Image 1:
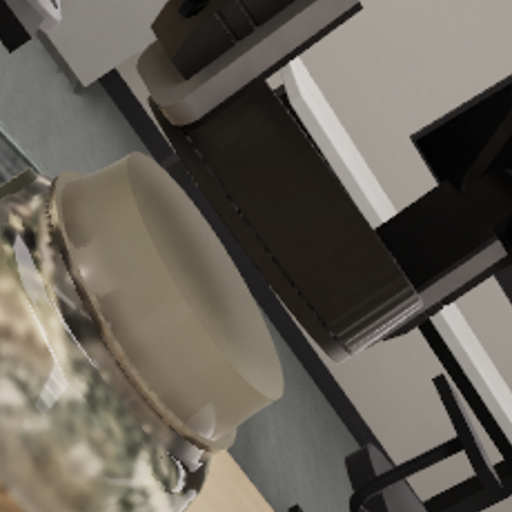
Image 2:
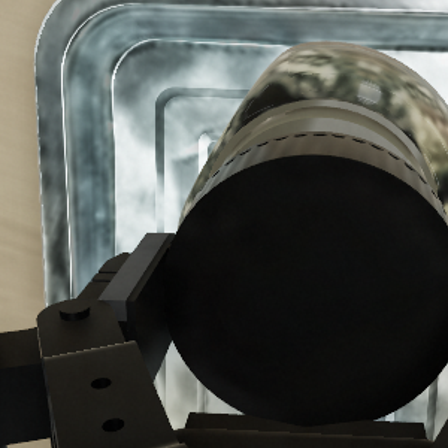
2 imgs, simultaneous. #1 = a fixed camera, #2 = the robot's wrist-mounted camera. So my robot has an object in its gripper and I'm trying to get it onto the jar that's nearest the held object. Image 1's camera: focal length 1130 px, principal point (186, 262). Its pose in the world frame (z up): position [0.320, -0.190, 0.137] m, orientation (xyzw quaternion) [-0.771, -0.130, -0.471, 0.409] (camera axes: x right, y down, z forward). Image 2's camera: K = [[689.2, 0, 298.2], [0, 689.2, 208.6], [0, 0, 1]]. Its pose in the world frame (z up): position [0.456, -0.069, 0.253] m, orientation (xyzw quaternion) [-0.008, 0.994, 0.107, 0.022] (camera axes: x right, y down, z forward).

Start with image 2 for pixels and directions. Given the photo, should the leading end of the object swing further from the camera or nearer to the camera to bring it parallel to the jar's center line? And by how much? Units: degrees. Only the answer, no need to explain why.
Further, 7 degrees
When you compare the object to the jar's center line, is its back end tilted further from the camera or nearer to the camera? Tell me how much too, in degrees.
Further, 7 degrees
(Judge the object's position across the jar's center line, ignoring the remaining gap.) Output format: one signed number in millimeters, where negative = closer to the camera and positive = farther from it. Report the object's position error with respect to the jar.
6
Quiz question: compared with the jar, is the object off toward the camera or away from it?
Away from it
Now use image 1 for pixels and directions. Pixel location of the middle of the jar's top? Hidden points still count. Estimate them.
(208, 272)
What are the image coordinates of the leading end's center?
(244, 230)
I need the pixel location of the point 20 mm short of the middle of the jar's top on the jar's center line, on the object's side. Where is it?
(297, 219)
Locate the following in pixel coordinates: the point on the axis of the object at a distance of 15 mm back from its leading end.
(307, 184)
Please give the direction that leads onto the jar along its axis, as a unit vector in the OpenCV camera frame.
[-0.83, 0.51, 0.22]
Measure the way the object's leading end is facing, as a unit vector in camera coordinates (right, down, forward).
[-0.80, 0.58, 0.13]
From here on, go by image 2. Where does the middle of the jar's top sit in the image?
(318, 231)
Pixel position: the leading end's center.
(316, 265)
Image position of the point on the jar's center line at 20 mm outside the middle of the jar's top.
(316, 254)
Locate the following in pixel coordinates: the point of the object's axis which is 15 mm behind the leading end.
(314, 294)
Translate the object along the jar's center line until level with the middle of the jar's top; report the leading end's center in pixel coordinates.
(317, 253)
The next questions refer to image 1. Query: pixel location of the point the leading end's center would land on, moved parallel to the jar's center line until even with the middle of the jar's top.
(203, 255)
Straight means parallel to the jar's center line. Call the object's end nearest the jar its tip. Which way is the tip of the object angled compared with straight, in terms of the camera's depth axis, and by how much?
Toward the camera, 5°
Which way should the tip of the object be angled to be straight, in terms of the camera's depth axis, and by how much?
Away from the camera, 5°
